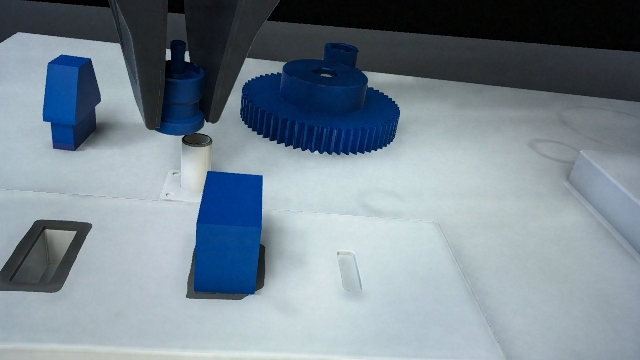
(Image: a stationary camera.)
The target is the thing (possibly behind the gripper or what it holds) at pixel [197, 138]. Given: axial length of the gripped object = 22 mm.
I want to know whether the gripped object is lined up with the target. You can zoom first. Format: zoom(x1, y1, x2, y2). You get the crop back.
zoom(60, 0, 230, 170)
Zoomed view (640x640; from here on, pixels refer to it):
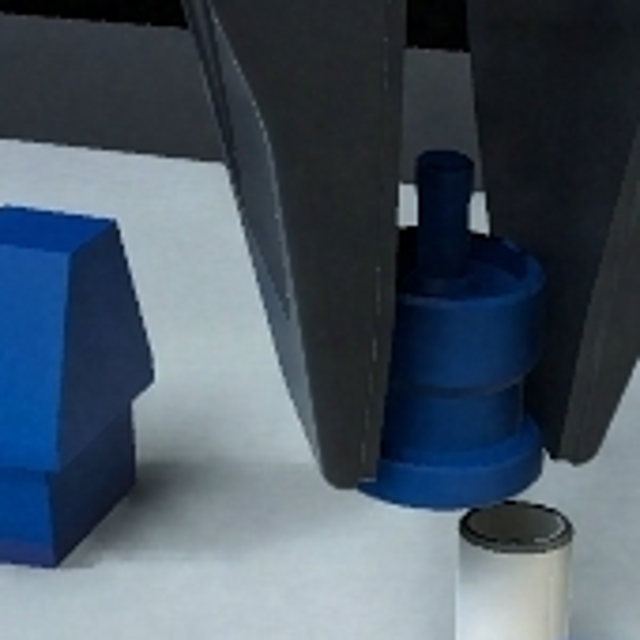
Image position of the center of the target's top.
[516, 522]
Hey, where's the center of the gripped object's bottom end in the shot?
[436, 463]
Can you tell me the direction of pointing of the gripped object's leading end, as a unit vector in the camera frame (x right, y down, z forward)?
[-0.16, 0.84, 0.52]
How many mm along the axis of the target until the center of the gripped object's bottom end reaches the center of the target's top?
6.2 mm
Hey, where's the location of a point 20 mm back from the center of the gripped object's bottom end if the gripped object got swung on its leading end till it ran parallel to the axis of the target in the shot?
[441, 182]
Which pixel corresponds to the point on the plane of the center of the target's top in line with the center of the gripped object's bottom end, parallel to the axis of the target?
[435, 542]
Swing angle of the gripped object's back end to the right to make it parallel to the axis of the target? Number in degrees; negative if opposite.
-1
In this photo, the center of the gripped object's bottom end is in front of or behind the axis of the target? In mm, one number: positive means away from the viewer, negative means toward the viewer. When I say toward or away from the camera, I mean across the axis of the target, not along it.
-4.0
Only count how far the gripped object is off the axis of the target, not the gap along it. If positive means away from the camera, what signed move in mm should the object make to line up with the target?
+4.0 mm
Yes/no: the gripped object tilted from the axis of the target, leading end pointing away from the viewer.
Yes
